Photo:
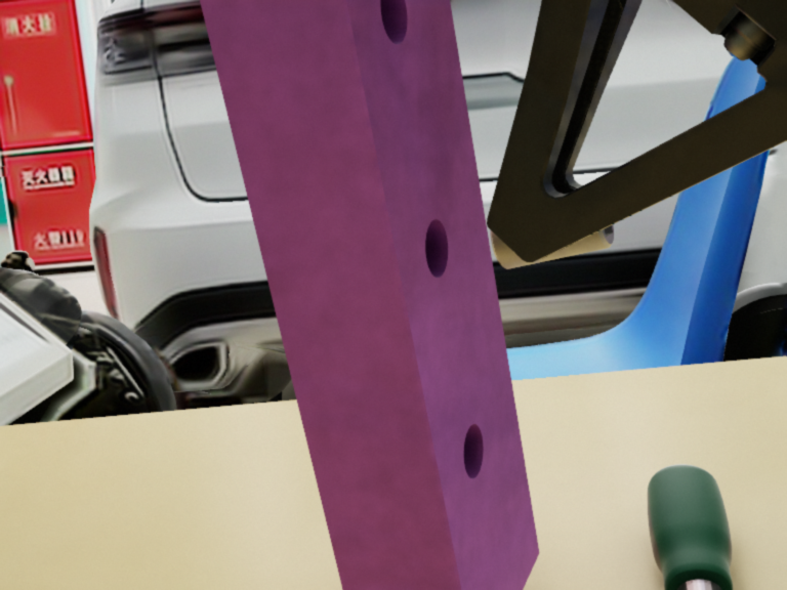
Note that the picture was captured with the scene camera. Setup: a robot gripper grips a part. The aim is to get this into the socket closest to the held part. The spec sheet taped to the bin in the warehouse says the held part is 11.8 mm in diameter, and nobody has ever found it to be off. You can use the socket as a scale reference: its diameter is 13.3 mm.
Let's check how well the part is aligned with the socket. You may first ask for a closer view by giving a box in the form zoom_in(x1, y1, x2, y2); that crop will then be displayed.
zoom_in(390, 160, 540, 310)
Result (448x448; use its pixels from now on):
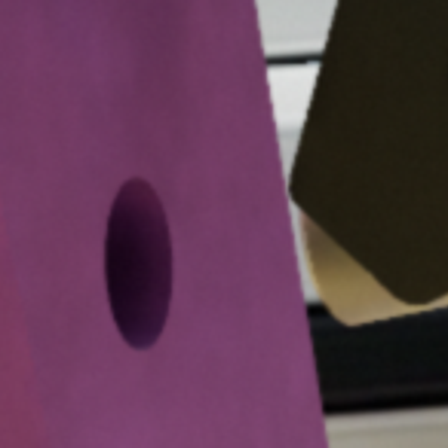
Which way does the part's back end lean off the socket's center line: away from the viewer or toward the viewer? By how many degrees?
toward, 0.8°
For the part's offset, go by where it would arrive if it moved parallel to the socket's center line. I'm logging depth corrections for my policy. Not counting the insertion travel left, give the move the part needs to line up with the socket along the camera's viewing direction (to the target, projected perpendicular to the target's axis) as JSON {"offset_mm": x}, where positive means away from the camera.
{"offset_mm": 2.2}
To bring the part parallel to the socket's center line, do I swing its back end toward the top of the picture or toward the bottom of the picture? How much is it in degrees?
down, 9.9°
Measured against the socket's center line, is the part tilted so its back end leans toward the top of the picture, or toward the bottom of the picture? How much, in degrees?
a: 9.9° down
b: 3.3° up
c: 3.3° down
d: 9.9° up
d
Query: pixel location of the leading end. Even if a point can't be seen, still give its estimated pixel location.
[328, 248]
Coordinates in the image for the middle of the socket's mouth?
[139, 264]
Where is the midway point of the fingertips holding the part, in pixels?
[381, 226]
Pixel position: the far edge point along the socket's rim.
[172, 262]
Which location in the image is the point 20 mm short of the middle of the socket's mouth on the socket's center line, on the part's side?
[391, 255]
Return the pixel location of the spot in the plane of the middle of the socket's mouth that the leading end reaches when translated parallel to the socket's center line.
[128, 255]
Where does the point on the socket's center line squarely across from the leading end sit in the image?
[338, 257]
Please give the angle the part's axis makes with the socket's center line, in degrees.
9.9°
